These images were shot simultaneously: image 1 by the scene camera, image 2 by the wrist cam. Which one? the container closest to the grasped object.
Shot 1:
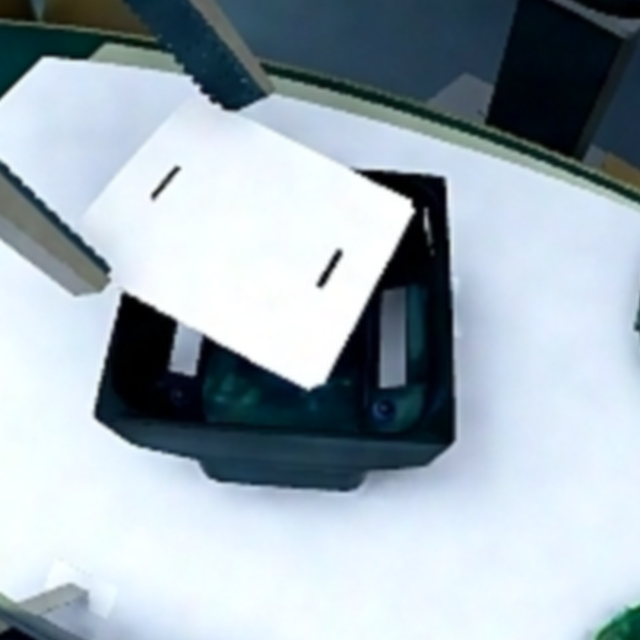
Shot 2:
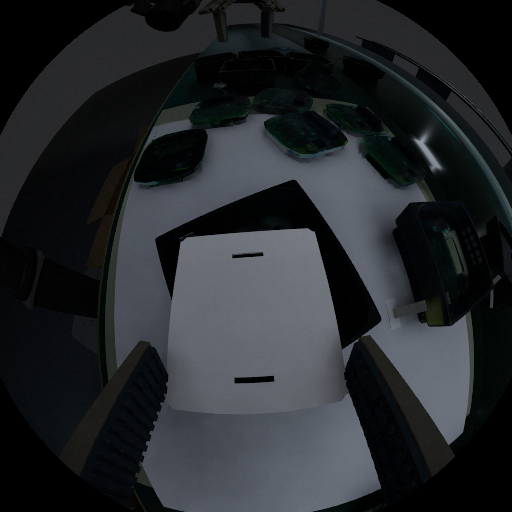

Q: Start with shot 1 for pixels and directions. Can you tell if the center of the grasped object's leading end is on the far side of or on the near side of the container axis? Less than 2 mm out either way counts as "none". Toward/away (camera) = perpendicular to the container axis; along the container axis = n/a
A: far side
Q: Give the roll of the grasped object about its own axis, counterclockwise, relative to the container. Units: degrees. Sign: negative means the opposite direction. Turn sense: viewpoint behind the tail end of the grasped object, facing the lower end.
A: -22
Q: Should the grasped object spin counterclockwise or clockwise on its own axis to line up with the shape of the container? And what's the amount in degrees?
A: 22° counterclockwise
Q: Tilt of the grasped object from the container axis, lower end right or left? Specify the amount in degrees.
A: 11° left
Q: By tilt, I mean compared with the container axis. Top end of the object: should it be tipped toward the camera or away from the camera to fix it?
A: away
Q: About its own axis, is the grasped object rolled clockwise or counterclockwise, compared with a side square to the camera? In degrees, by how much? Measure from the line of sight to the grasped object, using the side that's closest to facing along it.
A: 23° clockwise
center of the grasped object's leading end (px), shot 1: x=244, y=224
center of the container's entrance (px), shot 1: x=284, y=280
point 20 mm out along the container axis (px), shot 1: x=279, y=235
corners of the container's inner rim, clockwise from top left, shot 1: x=165, y=168, x=440, y=179, x=448, y=436, x=99, y=412
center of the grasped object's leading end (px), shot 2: x=250, y=312
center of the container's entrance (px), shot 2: x=263, y=280
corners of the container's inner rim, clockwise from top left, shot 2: x=158, y=239, x=293, y=181, x=378, y=319, x=220, y=402
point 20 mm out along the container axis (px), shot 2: x=263, y=267
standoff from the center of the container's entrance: 0.0097 m
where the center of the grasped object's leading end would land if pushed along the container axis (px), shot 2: x=251, y=313
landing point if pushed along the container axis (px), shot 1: x=248, y=245
